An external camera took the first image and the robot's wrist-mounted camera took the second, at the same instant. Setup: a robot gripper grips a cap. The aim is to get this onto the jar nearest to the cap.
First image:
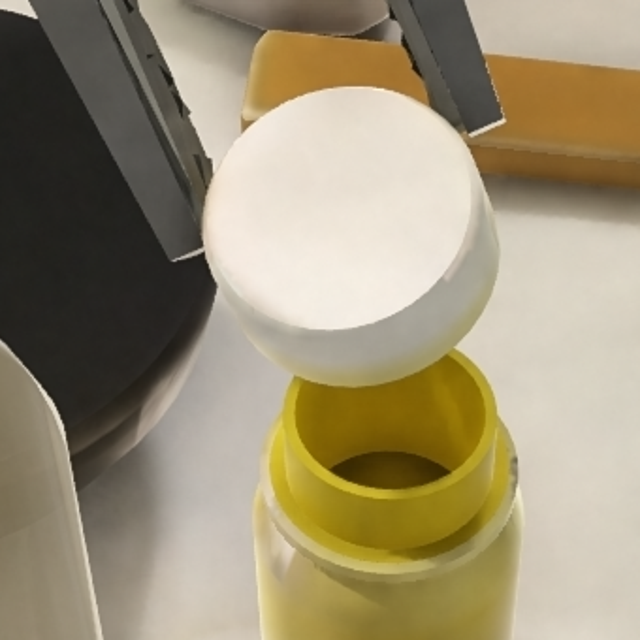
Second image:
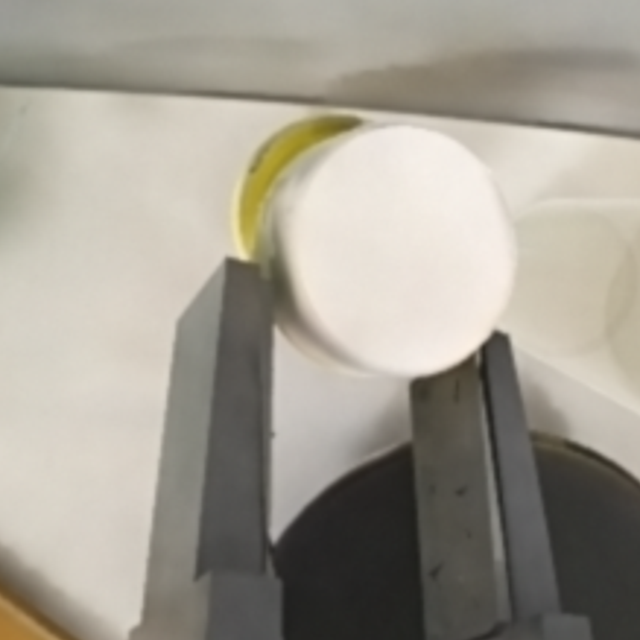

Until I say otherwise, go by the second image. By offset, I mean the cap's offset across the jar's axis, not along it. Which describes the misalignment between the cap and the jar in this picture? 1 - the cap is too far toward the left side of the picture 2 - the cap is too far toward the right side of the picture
2

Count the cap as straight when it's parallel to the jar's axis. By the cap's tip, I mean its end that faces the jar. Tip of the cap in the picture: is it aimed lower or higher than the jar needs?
lower

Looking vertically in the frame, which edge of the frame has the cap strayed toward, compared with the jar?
The bottom edge

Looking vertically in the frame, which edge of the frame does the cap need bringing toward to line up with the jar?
The top edge

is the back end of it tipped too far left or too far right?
right
